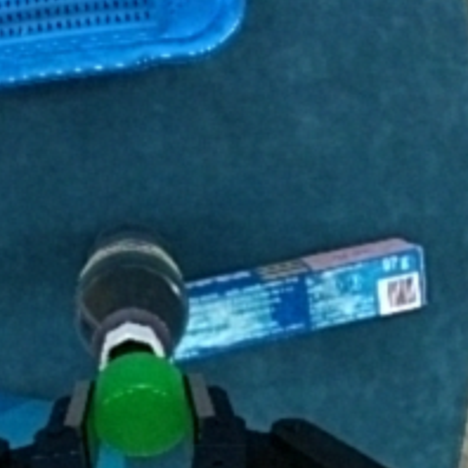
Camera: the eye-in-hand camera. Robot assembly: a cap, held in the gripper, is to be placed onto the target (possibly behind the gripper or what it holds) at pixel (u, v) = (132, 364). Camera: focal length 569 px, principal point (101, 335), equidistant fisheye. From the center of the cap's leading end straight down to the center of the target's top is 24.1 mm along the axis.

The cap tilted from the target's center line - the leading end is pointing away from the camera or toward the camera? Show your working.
If it were straight, the cap would be seen about 23° from end-on
It's seen about 38° from end-on
Its rear end leans 38 - 23 = 15° away from the camera, so its leading end points toward the camera
Final answer: toward
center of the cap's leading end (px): (139, 388)
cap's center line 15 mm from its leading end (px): (141, 416)
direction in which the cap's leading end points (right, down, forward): [0.02, -0.53, 0.84]
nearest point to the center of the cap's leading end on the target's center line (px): (132, 388)
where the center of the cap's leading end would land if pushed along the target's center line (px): (138, 364)
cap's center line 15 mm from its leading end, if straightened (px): (140, 406)
